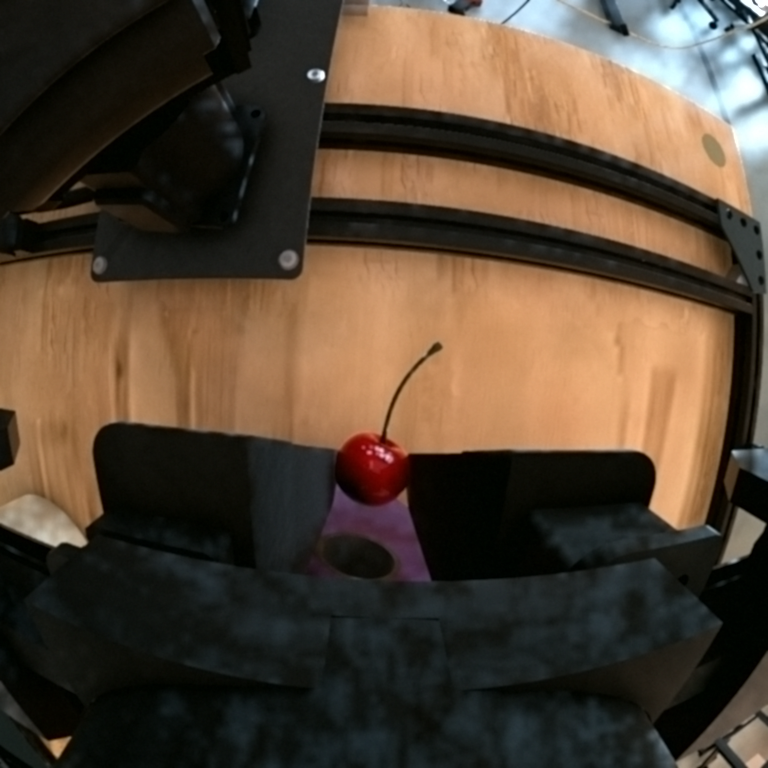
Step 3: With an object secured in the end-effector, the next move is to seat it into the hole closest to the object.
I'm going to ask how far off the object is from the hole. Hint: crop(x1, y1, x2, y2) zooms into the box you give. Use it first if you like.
crop(160, 250, 510, 600)
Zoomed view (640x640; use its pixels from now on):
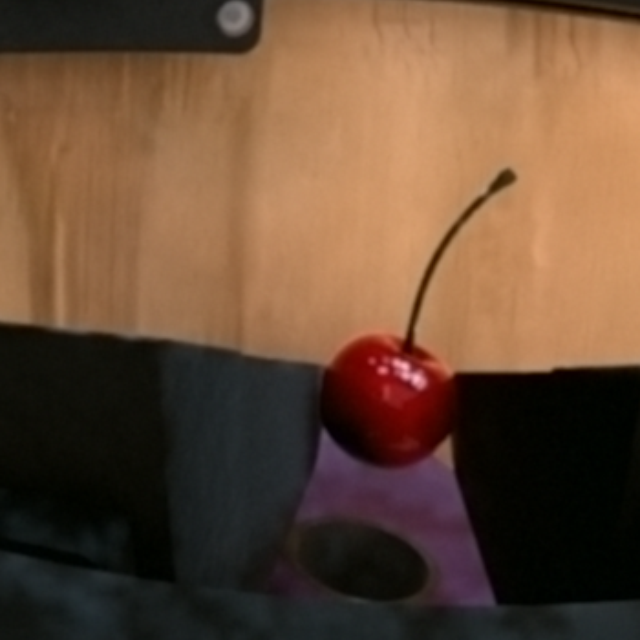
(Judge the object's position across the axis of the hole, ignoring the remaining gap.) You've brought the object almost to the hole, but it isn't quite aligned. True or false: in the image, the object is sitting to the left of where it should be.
True
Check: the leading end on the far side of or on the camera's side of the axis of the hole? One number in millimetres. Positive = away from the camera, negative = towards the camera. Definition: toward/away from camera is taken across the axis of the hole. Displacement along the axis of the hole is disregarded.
4
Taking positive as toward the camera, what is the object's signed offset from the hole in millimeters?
-4 mm
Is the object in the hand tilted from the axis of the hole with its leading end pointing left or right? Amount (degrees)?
Left, 11°
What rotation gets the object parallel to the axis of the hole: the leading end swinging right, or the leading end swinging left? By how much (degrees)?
Right, 11°
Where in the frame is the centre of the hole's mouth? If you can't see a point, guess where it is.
[362, 558]
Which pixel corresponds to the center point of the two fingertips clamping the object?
[388, 384]
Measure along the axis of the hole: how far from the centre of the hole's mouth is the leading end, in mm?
18 mm
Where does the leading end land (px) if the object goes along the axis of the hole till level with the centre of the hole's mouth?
[342, 543]
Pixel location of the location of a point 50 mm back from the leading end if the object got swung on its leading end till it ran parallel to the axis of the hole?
[429, 164]
